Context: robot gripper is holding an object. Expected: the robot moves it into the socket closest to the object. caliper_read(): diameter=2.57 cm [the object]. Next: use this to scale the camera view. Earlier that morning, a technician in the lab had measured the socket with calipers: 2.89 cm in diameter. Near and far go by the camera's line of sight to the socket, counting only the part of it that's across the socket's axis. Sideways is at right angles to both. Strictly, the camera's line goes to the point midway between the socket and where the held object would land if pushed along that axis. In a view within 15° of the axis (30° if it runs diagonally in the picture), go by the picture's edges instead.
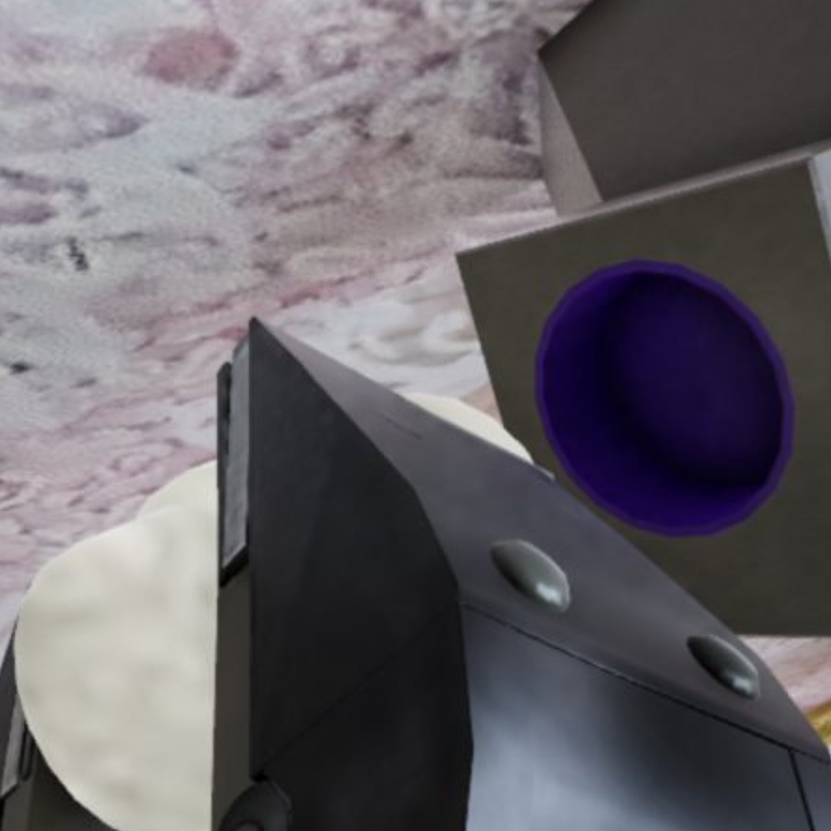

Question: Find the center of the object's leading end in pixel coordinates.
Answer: [438, 524]

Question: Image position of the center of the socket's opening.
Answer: [654, 402]

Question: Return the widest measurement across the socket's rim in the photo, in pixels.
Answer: 268

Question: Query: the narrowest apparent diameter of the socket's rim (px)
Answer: 226

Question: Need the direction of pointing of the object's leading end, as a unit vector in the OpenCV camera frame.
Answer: [0.56, -0.23, 0.79]

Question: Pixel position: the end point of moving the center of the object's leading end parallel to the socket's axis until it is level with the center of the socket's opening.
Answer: [631, 415]

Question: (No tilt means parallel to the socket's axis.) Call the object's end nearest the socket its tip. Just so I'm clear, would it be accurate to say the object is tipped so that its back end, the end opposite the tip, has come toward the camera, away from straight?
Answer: Yes

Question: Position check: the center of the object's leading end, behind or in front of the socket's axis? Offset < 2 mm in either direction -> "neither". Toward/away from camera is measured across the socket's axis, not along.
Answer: behind

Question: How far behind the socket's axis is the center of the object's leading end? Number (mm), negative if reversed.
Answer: +3.6

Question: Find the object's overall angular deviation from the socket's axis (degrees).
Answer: 11
